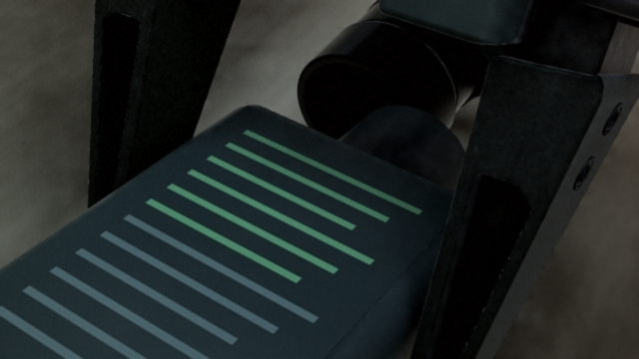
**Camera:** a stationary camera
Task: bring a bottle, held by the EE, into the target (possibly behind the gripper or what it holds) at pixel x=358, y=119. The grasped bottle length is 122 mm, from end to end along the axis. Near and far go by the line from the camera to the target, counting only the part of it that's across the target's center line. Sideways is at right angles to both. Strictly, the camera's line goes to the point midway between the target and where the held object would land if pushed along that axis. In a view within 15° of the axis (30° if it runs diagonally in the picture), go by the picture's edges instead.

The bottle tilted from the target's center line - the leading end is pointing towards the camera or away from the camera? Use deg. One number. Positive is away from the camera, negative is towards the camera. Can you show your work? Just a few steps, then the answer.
If it were straight, the bottle would be seen about 51° from end-on
It's seen about 42° from end-on
Its rear end leans 51 - 42 = 9° towards the camera, so its leading end points away from the camera
=> 9
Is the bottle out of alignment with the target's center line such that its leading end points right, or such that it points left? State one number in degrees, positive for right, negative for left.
6
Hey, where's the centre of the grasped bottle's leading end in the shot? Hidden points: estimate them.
(412, 165)
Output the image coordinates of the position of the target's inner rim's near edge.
(387, 83)
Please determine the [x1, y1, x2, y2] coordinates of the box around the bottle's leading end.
[355, 105, 472, 223]
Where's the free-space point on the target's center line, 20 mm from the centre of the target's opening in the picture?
(312, 171)
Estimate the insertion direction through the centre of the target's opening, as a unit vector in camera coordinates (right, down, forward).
[0.55, -0.61, 0.57]
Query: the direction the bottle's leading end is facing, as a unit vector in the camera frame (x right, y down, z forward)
[0.56, -0.47, 0.68]
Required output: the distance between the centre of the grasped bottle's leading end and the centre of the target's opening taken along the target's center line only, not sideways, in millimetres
5.2
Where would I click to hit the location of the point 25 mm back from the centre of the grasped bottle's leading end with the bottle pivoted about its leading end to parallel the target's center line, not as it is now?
(354, 236)
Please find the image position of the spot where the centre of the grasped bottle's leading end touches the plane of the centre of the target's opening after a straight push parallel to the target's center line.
(423, 152)
